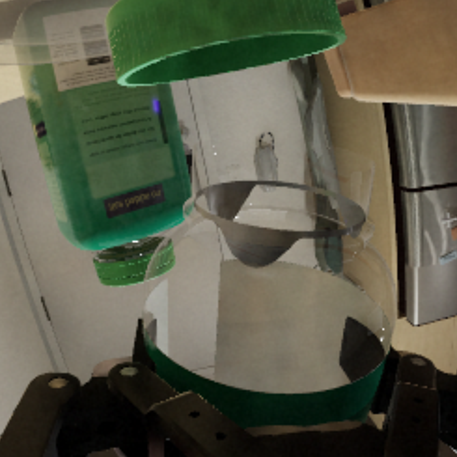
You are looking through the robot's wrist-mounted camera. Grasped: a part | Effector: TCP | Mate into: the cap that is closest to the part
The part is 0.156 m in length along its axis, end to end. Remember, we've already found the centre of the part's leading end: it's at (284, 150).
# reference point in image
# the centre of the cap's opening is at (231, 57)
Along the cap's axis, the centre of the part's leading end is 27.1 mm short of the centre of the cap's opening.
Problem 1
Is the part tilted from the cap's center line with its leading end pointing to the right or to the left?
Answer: right
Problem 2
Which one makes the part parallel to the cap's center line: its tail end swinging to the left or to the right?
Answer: right
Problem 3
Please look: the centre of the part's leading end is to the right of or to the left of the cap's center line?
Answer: right
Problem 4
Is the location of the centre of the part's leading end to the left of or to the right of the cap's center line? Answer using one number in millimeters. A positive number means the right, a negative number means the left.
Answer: +9
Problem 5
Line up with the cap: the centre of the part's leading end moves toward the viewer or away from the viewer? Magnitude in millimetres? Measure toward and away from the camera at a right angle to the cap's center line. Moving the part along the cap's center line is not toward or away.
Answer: Hard to tell from this view: probably between 8 mm toward and 7 mm away. A closer look or another angle would help.
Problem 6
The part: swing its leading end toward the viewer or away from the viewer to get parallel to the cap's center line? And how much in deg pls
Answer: away, 5 deg
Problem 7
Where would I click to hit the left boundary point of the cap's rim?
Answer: (128, 80)
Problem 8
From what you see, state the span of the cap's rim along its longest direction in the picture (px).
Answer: 219 px
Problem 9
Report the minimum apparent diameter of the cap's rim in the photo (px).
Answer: 30 px
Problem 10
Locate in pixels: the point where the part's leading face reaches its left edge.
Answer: (192, 145)
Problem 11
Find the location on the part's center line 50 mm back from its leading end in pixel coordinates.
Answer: (269, 309)
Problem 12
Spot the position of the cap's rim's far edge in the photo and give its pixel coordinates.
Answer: (236, 68)
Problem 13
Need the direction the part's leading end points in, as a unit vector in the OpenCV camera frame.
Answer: [0.00, -0.87, -0.49]
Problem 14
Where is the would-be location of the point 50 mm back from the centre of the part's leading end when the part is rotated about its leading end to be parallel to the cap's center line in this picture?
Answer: (305, 314)
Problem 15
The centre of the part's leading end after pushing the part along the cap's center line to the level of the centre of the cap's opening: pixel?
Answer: (266, 54)
